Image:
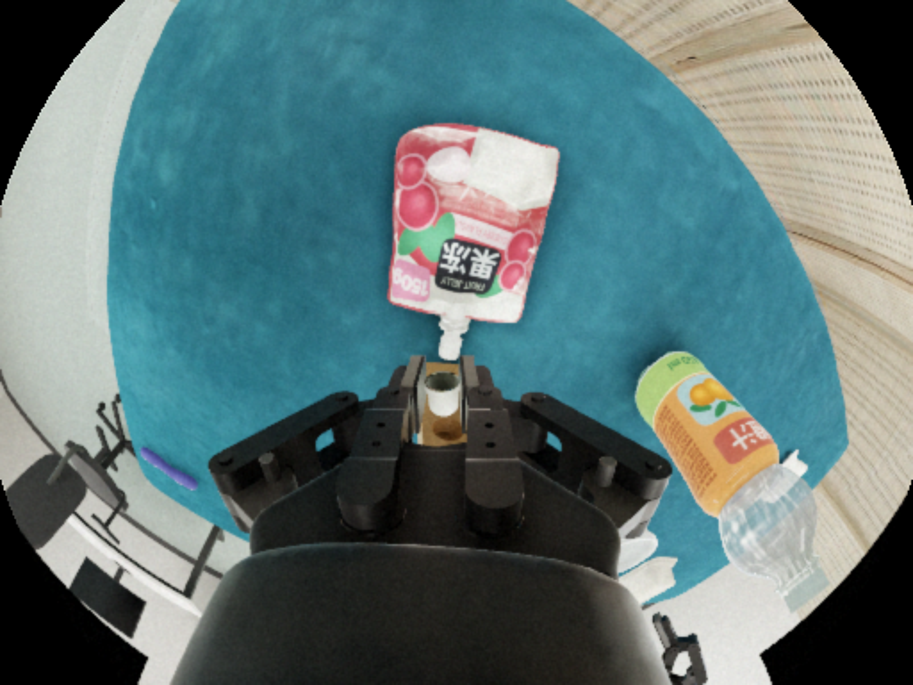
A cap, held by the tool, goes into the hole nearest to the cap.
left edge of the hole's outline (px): [431, 426]
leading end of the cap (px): [443, 408]
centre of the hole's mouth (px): [448, 428]
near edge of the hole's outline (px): [446, 440]

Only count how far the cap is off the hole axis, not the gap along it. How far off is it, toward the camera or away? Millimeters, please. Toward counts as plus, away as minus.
-3 mm

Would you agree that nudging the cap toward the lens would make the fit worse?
No
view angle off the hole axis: 48°

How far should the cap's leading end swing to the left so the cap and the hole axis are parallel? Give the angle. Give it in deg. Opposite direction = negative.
9

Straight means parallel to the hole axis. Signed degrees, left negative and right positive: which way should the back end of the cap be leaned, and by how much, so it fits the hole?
+9°
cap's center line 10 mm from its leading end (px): [443, 392]
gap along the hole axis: 10 mm
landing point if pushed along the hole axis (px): [441, 423]
